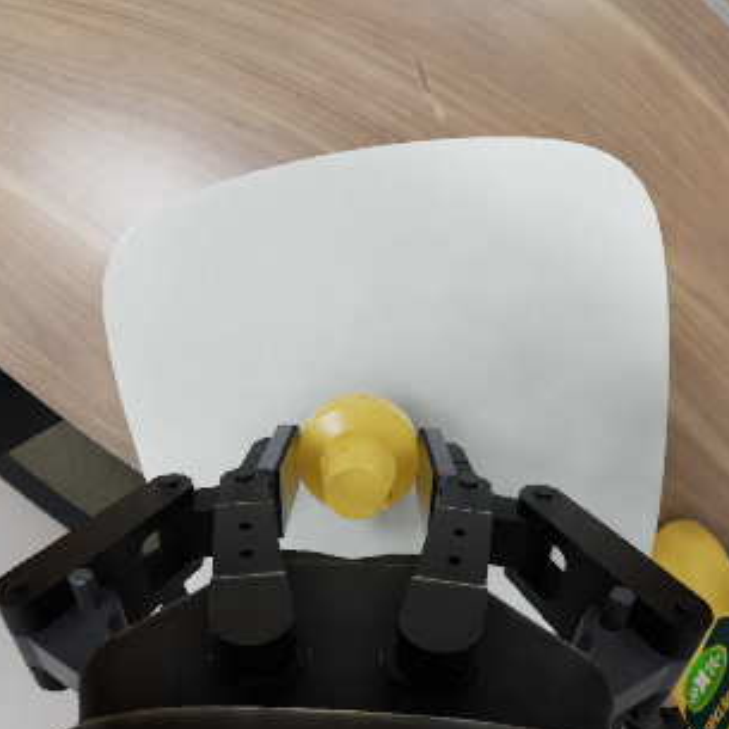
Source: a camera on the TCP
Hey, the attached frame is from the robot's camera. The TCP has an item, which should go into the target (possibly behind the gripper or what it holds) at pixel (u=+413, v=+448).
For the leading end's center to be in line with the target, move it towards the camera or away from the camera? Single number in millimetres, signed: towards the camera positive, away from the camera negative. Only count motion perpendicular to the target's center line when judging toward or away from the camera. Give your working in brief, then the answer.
Leading end at [358, 448], target at [413, 448]
Gap along the axis ≈ 5.9 mm
Pushed straight in, it lands at [359, 442]
Its miss has a component of 9.5 px towards the camera
Scale that way ≈ 2.58 px/mm
Offset = 9.5 / 2.58 = 3.7 mm
Final answer: -3.7
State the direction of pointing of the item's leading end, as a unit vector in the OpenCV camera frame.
[0.04, -0.30, 0.95]
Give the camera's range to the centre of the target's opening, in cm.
17.2 cm
